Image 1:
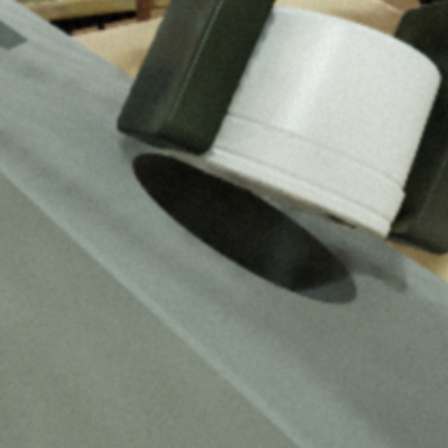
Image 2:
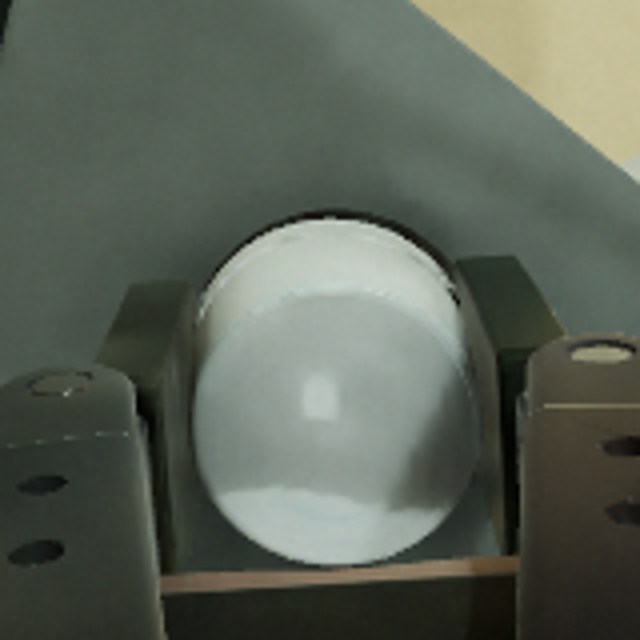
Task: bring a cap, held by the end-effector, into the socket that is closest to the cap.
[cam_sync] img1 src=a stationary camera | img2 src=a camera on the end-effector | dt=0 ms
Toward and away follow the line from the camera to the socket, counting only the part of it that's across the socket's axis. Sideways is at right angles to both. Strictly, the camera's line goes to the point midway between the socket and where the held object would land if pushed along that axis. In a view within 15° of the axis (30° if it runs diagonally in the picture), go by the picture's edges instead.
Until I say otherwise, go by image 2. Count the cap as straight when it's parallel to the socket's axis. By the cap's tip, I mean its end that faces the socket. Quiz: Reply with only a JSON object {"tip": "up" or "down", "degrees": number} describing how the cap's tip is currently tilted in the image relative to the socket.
{"tip": "up", "degrees": 19}
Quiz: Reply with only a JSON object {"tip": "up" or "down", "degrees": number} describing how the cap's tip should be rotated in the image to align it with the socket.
{"tip": "down", "degrees": 19}
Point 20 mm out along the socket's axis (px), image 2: (333, 355)
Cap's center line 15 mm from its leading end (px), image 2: (333, 400)
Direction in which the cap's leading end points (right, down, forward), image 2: [0.02, -0.12, 0.99]
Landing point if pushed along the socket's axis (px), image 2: (331, 359)
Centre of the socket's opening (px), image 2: (335, 360)
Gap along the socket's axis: 6 mm
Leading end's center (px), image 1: (263, 191)
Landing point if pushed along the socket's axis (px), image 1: (243, 220)
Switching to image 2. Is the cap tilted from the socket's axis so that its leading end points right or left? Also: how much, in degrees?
2° left
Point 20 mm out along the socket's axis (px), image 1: (318, 105)
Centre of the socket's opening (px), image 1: (240, 219)
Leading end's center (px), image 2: (330, 357)
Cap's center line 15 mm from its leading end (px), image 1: (305, 98)
